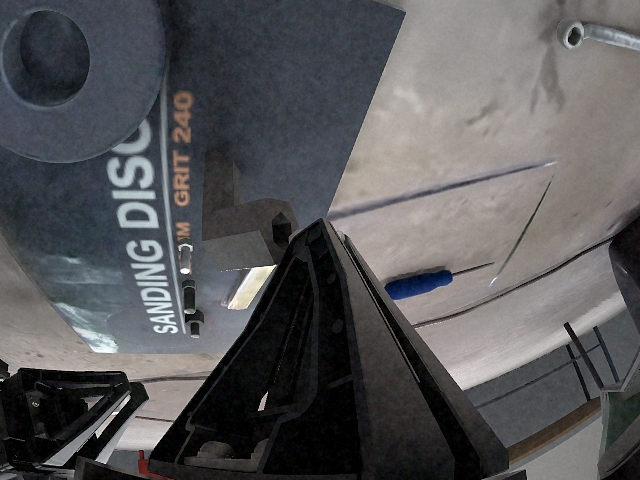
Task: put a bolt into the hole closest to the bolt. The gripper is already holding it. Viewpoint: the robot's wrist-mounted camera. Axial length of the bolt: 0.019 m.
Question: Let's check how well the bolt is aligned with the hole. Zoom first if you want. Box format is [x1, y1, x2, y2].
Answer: [220, 180, 350, 310]
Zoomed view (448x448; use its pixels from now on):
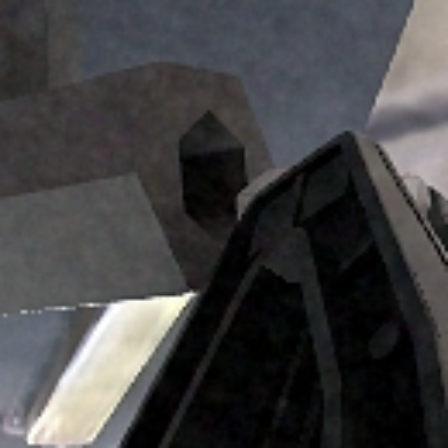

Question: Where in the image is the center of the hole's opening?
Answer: [215, 177]

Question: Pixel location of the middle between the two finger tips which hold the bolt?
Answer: [351, 207]

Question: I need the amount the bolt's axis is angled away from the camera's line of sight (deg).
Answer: 44.0

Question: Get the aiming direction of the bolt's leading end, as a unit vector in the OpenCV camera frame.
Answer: [-0.74, 0.10, 0.67]

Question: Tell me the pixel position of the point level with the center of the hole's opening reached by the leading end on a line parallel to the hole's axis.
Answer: [233, 225]

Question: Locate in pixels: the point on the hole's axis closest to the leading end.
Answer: [247, 171]

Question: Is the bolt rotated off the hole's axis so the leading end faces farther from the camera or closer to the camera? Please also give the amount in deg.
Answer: 14.8 degrees farther

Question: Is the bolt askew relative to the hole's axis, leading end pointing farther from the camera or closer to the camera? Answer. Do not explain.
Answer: Farther

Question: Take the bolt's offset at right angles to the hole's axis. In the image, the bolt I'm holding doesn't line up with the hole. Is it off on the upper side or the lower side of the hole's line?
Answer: lower
